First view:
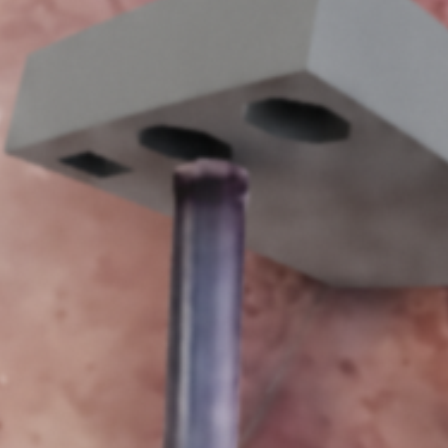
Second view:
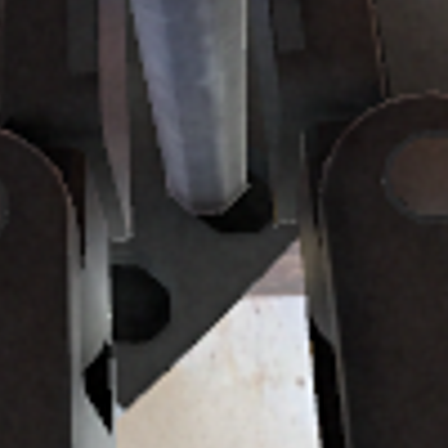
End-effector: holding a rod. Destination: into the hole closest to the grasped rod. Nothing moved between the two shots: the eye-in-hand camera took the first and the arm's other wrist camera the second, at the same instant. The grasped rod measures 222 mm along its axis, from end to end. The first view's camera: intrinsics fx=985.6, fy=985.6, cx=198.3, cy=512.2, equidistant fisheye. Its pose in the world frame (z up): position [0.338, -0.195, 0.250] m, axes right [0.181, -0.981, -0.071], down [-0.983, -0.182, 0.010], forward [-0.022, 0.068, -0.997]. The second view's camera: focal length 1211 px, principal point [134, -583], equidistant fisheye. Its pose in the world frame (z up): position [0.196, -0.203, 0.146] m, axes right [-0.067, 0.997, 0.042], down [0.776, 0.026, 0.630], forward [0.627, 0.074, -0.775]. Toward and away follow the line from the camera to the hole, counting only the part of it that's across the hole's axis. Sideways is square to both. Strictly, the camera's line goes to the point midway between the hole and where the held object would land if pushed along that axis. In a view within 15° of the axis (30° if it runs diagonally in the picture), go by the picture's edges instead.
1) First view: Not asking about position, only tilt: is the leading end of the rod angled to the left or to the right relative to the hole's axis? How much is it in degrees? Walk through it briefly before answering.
Leading end at [211, 167]
30 mm back along its center line: [204, 345]
If it were straight, that would be at [178, 342]
The difference has a component of 26.4 px to the right
At about 6.26 px/mm, that's 26.4 / 6.26 = 4.2 mm
Its rear end leans asin(4.2 / 30) = 8° that way, so its leading end points to the left
So: left, 8°

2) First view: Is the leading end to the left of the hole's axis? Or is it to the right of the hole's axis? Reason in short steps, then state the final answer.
Leading end at [211, 167], hole at [184, 144]
Gap along the axis ≈ 2.9 mm
Pushed straight in, it lands at [214, 151]
Its miss has a component of 31.1 px to the right
Scale that way ≈ 6.07 px/mm
Offset = 31.1 / 6.07 = 5.1 mm
So: right

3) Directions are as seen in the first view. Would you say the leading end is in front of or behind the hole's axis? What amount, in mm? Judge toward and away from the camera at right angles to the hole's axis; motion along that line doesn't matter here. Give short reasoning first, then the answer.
The first view: leading end at [211, 167], hole at [184, 144]
The second view: leading end at [206, 180], hole at [235, 189]
Let g be the gap along the axis, d the offset away from the first view's camera, and s the offset to the right in the first view
s ≈ 5.1 mm
In the first view it looks 2.8 mm out along the axis: 0.94 g + 0.34 d - 0.01 s = 2.8
In the second view it looks -0.8 mm out along the axis: 0.29 g + 0.87 d - 0.39 s = -0.8
Solving: g = 2.9 mm, d = 0.4 mm
So: behind, 0.4 mm

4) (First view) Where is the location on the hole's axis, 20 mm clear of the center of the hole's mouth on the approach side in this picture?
[161, 258]

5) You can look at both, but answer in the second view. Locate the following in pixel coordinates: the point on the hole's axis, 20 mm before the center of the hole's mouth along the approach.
[254, 156]

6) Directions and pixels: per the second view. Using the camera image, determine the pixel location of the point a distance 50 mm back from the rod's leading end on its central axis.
[196, 77]

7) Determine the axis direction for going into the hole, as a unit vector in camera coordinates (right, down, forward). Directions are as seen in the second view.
[-0.07, 0.78, 0.63]

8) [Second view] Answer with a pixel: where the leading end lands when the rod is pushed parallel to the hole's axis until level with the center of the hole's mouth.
[204, 184]
